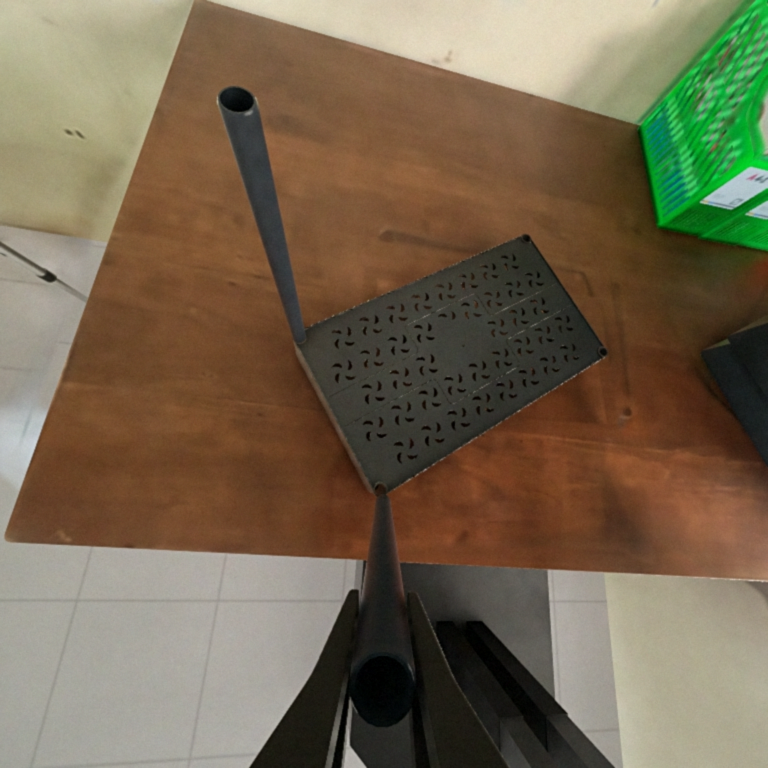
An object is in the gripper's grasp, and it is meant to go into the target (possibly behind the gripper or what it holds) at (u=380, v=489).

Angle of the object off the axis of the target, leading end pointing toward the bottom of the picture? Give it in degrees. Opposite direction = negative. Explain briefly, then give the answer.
Leading end at [383, 499]
50 mm back along its center line: [383, 507]
If it were straight, that would be at [391, 506]
The difference has a component of 1.3 px toward the bottom of the picture
At about 1.12 px/mm, that's 1.3 / 1.12 = 1.2 mm
Its rear end leans asin(1.2 / 50) = 1° that way, so its leading end points toward the top of the picture
=> -1

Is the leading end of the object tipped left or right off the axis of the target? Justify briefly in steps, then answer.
Leading end at [383, 499]
50 mm back along its center line: [383, 507]
If it were straight, that would be at [391, 506]
The difference has a component of 8.5 px left
At about 1.03 px/mm, that's 8.5 / 1.03 = 8.3 mm
Its rear end leans asin(8.3 / 50) = 10° that way, so its leading end points right
=> Right

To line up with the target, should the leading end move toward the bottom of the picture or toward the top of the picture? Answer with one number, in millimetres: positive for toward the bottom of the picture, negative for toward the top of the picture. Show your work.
Leading end at [383, 499], target at [380, 489]
Gap along the axis ≈ 3.4 mm
Pushed straight in, it lands at [382, 499]
Its miss has a component of 9.6 px toward the bottom of the picture
Scale that way ≈ 0.94 px/mm
Offset = 9.6 / 0.94 = 10.2 mm
=> -10.2
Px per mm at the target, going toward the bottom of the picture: 0.9
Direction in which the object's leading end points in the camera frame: [0.00, 0.21, 0.98]
